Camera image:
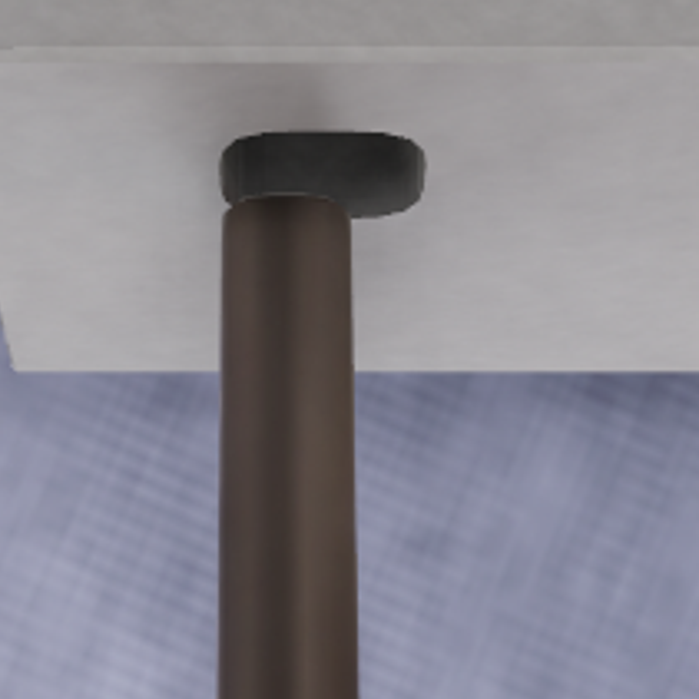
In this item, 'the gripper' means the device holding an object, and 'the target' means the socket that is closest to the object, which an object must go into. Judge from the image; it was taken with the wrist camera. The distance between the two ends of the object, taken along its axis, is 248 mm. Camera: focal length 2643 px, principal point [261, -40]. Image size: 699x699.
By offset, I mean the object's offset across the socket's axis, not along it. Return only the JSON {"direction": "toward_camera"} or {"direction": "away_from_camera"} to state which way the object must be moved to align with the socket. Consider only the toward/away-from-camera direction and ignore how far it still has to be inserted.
{"direction": "toward_camera"}

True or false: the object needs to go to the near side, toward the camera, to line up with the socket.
True

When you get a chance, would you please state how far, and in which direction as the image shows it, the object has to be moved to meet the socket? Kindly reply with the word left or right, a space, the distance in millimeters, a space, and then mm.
right 2 mm

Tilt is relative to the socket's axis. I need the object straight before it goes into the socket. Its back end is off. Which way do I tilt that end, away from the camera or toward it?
Away from the camera.

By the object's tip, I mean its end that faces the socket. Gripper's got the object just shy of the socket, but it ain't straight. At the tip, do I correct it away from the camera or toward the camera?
Toward

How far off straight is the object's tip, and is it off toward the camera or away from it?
3.7°, away from the camera
